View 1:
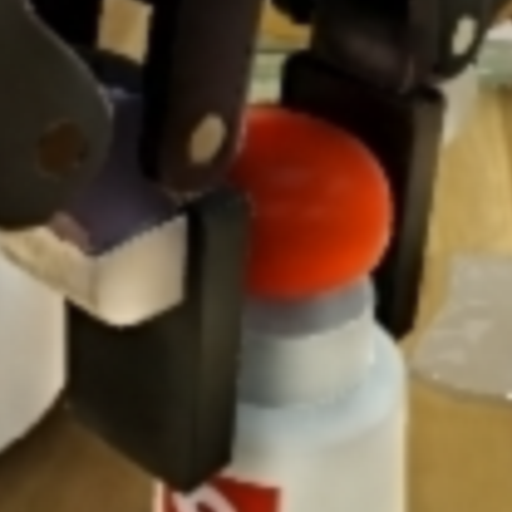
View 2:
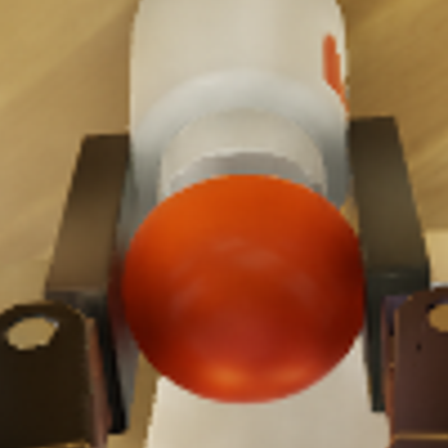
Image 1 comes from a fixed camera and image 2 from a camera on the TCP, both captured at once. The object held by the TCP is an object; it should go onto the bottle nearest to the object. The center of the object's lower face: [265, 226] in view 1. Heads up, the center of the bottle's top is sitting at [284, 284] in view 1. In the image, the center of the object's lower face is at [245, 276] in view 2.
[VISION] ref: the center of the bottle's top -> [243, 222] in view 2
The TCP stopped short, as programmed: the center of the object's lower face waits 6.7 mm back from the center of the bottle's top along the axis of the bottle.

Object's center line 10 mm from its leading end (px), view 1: [271, 154]
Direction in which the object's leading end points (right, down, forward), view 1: [-0.10, 0.88, 0.46]
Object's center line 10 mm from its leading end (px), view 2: [245, 326]
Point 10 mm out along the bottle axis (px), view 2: [244, 272]
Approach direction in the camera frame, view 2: [-0.03, -0.53, 0.85]
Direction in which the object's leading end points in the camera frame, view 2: [-0.02, -0.46, 0.89]
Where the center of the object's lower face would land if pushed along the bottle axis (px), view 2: [244, 243]
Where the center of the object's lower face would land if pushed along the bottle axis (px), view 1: [264, 274]

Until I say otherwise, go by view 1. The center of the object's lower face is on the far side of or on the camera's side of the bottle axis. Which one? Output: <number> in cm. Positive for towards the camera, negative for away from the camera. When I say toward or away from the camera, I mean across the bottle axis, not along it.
-0.2

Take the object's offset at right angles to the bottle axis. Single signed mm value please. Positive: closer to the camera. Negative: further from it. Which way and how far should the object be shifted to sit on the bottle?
2

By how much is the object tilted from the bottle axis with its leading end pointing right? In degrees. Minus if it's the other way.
-4

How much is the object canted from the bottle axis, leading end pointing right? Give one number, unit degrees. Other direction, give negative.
-4

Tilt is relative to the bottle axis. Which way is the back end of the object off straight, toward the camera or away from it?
Toward the camera, by 3°.

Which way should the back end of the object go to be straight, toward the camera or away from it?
Away from the camera, by 3°.
